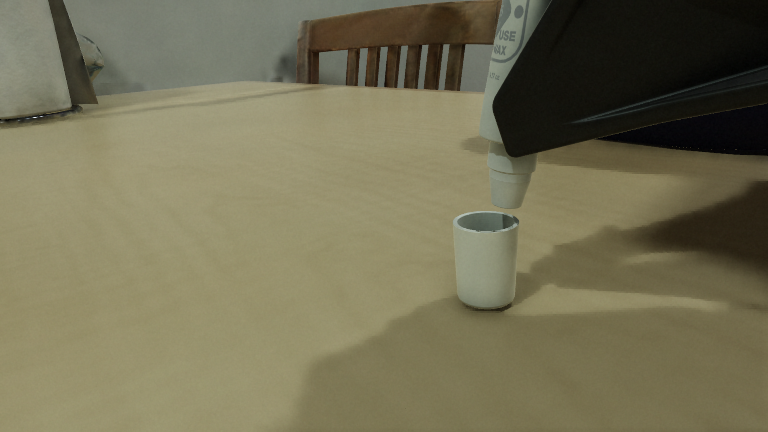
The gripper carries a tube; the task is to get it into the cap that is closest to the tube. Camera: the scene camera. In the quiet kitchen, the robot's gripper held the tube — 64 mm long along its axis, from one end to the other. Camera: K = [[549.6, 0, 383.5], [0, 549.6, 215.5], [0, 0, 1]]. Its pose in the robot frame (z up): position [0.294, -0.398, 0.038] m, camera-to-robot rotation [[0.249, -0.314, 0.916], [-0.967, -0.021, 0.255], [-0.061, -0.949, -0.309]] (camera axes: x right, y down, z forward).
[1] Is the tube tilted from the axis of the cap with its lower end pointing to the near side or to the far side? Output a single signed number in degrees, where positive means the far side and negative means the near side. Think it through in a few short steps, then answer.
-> If it were straight, the tube would be seen about 73° from end-on
It's seen about 71° from end-on
Its upper end leans 73 - 71 = 2° to the near side, so its lower end points to the far side
So: 2
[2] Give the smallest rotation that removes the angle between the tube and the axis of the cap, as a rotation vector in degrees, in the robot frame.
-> [-7, 1, 0]
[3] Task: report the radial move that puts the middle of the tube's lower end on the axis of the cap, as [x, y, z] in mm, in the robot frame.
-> [-0.3, 4.6, 0.0]
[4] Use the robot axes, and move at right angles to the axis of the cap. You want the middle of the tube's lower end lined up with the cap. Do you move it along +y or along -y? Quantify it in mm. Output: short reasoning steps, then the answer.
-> Move right ≈ -4.6 mm, along [0.06, -1.00, 0.00]
Move to the far side ≈ 0.0 mm, along [1.00, 0.06, 0.00]
y: -4.6 × -1.0 + 0.0 × 0.06 = 4.6 mm
So: 4.6 mm +y
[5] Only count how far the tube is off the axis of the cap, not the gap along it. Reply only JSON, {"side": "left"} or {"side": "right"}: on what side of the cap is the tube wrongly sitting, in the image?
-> {"side": "right"}
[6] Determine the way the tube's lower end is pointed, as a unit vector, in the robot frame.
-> [0.02, 0.11, -0.99]
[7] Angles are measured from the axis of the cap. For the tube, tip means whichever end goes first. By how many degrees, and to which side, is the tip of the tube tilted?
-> 6° to the left
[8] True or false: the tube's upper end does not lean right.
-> false
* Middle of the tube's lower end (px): (506, 205)
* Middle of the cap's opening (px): (485, 221)
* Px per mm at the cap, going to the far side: 1.4
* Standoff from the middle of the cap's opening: 3.8 mm
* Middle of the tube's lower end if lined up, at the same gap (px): (485, 205)
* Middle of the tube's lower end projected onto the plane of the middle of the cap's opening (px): (506, 221)
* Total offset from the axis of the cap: 4.6 mm
